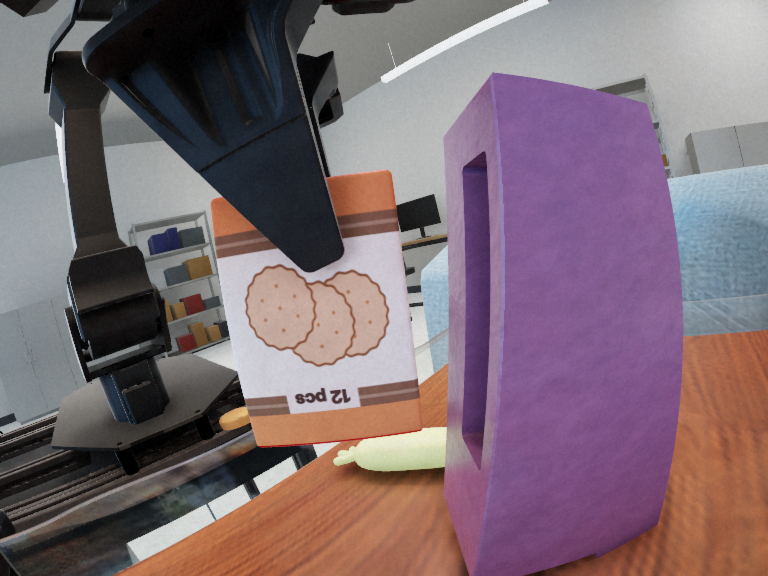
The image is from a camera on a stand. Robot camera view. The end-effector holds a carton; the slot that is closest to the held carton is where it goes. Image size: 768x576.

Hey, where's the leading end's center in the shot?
(406, 303)

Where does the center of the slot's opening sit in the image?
(476, 317)

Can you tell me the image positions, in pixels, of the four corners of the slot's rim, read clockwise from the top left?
(462, 167), (485, 149), (480, 472), (461, 435)

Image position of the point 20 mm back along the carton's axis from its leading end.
(334, 313)

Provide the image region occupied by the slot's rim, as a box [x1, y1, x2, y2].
[461, 149, 485, 472]

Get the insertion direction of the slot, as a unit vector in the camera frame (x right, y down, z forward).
[1.00, -0.04, 0.05]

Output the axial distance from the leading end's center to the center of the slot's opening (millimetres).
14.2

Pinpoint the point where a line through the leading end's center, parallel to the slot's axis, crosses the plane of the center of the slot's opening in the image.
(456, 301)

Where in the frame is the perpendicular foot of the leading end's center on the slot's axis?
(416, 321)

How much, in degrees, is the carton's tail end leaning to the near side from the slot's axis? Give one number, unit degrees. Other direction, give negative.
-1

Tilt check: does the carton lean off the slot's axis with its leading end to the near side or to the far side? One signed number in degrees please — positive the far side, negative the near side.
-1

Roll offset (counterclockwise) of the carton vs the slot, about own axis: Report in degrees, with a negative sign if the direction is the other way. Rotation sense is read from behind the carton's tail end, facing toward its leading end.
1

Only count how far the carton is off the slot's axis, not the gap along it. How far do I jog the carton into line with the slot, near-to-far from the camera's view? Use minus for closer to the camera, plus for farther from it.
-18.5 mm

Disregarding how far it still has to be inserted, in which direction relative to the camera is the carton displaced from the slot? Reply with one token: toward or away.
away

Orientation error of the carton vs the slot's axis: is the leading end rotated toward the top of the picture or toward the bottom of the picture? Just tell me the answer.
up

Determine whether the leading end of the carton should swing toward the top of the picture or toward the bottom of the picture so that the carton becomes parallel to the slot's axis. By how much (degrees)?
6 degrees down
